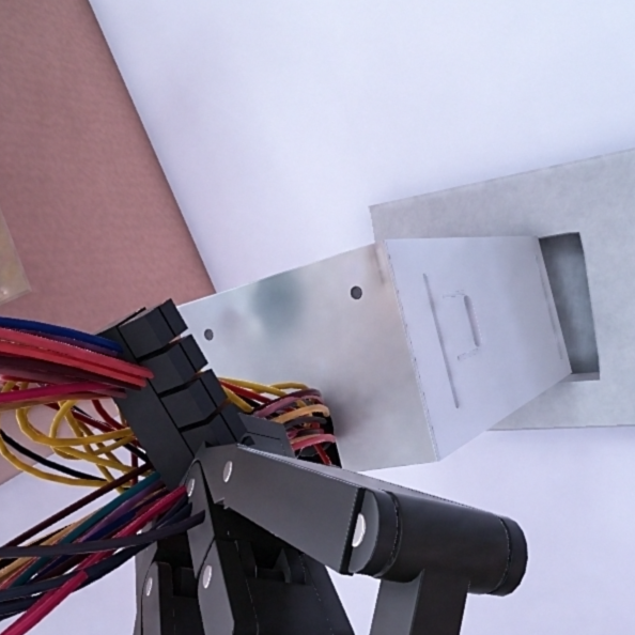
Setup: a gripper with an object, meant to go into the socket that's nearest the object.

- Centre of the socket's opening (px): x=496, y=316
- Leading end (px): x=470, y=323
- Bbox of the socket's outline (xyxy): [403, 230, 601, 391]
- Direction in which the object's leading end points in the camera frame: [0.52, -0.11, 0.85]
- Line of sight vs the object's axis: 22°
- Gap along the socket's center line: 1.2 mm
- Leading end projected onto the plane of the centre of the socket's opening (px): x=471, y=323

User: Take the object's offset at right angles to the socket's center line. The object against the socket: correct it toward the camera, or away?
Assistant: toward the camera

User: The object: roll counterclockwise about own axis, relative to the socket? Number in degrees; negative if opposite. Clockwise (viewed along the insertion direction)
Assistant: 6

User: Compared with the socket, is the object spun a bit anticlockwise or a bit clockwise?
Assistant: anticlockwise

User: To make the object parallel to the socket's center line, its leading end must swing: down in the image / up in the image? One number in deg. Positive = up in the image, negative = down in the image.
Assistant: 1

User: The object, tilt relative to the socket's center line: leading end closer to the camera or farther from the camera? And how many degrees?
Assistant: 0°
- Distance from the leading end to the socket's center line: 13.3 mm
